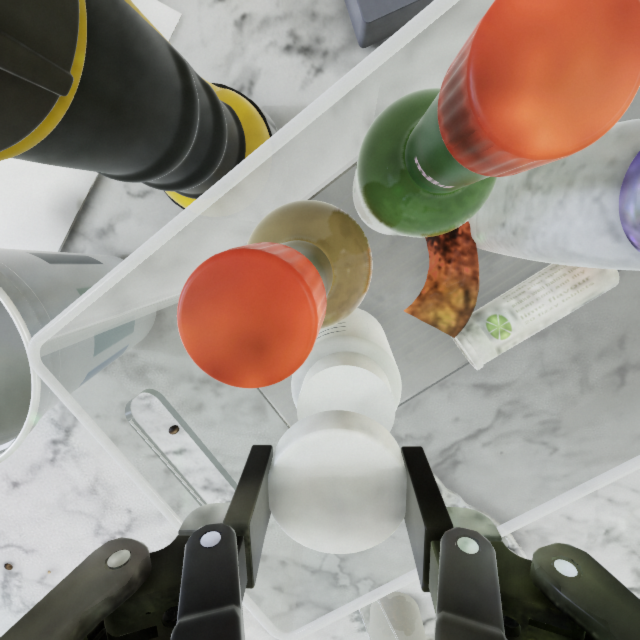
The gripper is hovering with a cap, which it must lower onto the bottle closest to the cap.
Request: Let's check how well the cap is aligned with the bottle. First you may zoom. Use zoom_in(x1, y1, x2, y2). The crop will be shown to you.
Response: zoom_in(240, 300, 470, 530)
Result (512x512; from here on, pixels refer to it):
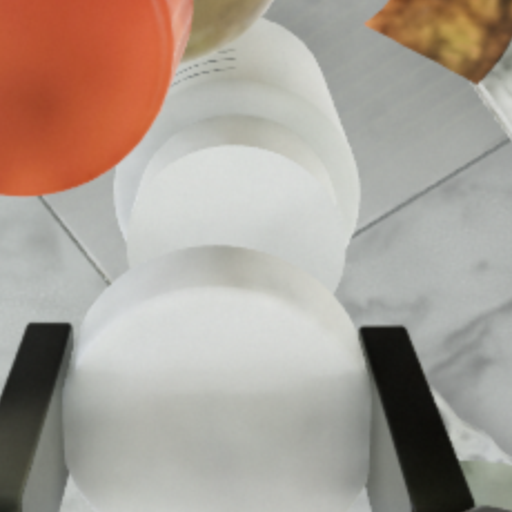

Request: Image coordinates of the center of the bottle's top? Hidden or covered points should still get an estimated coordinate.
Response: (234, 248)

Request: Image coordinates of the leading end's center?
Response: (217, 377)

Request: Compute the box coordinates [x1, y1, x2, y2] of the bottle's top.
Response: [125, 146, 345, 346]

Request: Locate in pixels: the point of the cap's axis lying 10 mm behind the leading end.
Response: (217, 418)

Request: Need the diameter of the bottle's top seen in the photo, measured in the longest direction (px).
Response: 221 px

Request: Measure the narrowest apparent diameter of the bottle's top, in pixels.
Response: 199 px

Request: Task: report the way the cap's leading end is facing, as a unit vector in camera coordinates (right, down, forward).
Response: [0.04, -0.22, 0.97]

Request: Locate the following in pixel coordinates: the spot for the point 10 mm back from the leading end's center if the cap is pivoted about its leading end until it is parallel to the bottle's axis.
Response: (215, 418)

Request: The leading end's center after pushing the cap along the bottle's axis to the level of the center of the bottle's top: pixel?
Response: (220, 297)

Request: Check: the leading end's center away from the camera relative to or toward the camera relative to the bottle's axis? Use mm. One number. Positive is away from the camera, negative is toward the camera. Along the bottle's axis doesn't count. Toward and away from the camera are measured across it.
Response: 10.2
